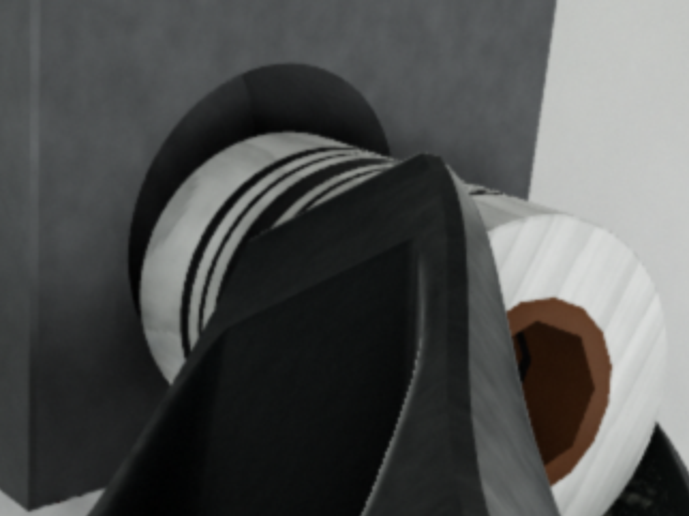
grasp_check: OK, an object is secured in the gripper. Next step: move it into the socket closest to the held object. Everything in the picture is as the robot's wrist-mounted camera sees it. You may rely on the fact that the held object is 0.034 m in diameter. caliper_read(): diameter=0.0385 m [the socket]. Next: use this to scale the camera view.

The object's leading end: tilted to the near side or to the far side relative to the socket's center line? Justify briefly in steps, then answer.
If it were straight, the object would be seen about 44° from end-on
It's seen about 32° from end-on
Its back end leans 44 - 32 = 12° to the near side, so its leading end points to the far side
Final answer: Far side

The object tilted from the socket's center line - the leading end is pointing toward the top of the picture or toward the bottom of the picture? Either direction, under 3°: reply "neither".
neither

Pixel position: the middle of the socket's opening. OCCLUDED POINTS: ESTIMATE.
(271, 228)

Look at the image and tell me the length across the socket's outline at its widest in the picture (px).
332 px

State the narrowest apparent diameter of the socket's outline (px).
248 px

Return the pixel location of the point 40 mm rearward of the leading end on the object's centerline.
(491, 382)

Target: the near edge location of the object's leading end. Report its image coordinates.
(155, 223)

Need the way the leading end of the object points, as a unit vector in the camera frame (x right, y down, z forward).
[-0.62, -0.28, 0.74]

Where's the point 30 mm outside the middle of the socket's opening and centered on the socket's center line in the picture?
(454, 314)

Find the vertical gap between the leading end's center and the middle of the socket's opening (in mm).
5.0 mm

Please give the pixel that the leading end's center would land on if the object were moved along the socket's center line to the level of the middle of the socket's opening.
(252, 267)

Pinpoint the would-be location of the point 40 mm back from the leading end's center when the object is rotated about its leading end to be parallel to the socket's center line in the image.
(541, 411)
